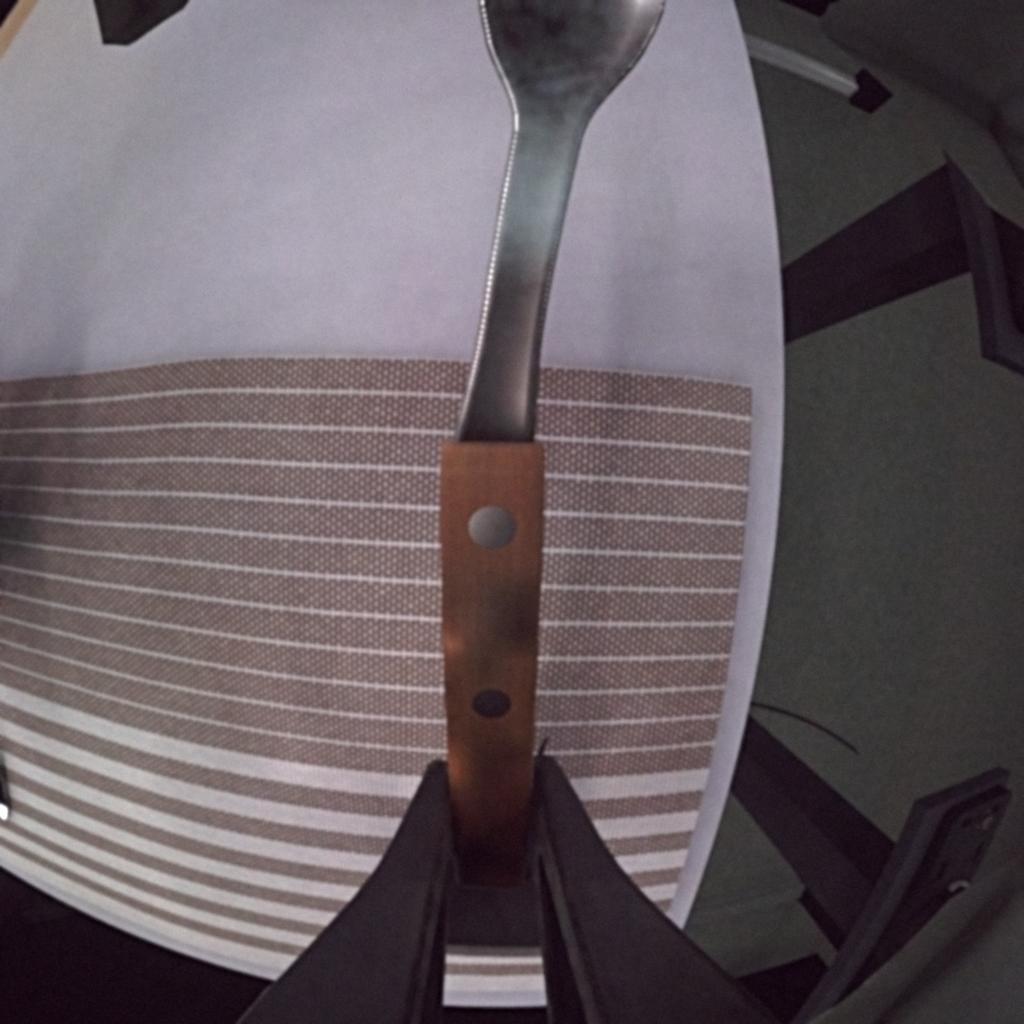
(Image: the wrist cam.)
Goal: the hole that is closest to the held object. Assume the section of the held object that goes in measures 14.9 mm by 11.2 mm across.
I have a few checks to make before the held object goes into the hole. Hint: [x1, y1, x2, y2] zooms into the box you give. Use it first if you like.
[290, 670, 600, 980]
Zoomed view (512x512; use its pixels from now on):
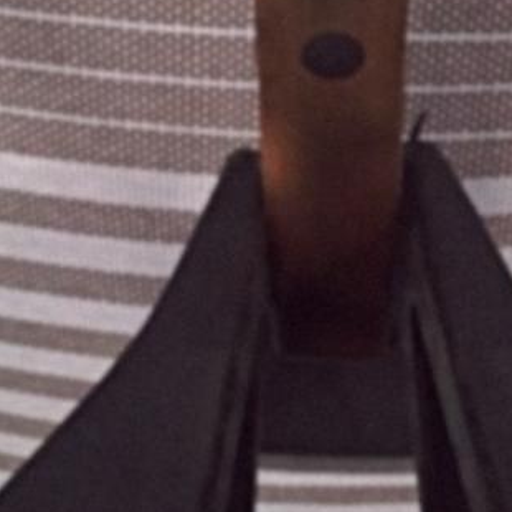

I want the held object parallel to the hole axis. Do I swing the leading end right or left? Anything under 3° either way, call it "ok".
ok

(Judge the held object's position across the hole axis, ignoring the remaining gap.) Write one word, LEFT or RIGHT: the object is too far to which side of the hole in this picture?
LEFT

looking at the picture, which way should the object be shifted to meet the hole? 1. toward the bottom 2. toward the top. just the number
2

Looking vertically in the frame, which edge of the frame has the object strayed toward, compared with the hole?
The bottom edge

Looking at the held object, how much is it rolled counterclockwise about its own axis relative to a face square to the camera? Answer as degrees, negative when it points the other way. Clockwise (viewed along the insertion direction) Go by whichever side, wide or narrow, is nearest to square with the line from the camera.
-0.3

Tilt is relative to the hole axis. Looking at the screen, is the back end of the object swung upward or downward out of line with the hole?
upward

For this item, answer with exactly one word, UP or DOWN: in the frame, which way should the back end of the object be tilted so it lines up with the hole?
DOWN
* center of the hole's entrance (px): (347, 311)
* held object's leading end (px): (331, 332)
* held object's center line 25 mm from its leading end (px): (334, 234)
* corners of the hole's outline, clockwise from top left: (296, 274), (398, 276), (400, 349), (293, 346)

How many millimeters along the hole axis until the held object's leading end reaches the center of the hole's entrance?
Can't tell exactly when looking along the axis: roughly 4 to 19 mm. A side view would settle it.
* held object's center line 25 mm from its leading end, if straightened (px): (332, 284)
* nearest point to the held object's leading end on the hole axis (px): (349, 286)
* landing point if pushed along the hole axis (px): (331, 353)
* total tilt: 15.5°
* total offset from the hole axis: 7.6 mm
